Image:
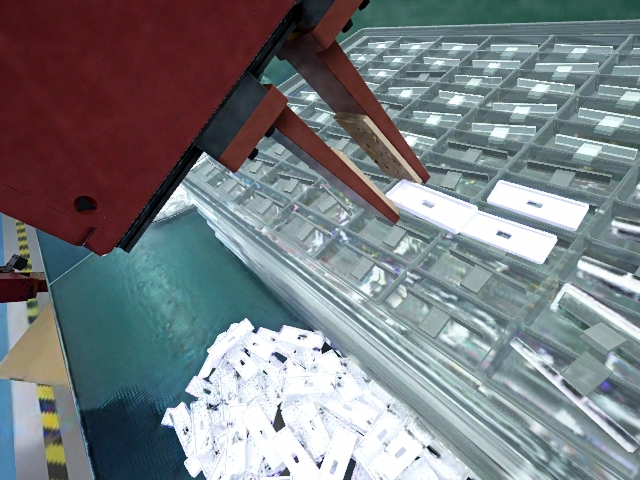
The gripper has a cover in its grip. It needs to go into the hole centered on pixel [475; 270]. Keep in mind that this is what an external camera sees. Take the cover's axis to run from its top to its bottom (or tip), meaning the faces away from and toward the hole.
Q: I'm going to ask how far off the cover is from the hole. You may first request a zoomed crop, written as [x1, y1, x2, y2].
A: [300, 140, 640, 480]
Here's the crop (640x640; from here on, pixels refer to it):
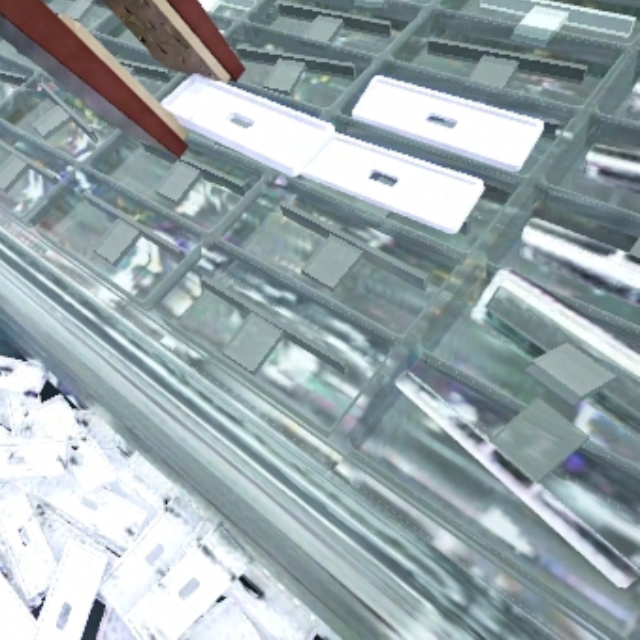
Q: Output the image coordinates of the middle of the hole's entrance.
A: [330, 246]
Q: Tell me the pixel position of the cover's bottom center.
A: [241, 125]
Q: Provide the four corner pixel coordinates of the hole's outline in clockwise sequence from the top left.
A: [275, 175], [463, 257], [402, 336], [217, 236]
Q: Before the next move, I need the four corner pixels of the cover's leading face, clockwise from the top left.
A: [160, 115], [198, 81], [338, 137], [295, 180]
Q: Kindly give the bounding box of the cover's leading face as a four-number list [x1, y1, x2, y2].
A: [160, 81, 338, 180]
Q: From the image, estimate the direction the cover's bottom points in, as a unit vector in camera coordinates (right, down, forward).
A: [0.42, 0.64, 0.65]
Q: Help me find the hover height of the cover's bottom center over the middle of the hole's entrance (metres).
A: 0.0245
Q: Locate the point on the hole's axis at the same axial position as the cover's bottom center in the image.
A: [329, 165]
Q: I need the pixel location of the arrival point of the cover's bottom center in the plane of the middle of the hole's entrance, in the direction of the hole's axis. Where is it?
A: [252, 203]
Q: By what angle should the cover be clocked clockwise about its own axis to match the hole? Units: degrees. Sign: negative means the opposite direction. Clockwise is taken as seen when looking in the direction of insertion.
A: -5
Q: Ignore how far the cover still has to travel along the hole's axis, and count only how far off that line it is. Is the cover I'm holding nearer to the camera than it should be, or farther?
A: It's farther than it should be.
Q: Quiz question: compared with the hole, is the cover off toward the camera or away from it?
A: Away from it
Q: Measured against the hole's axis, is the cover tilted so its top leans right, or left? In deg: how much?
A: 6 degrees left
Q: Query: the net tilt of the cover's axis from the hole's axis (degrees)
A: 6
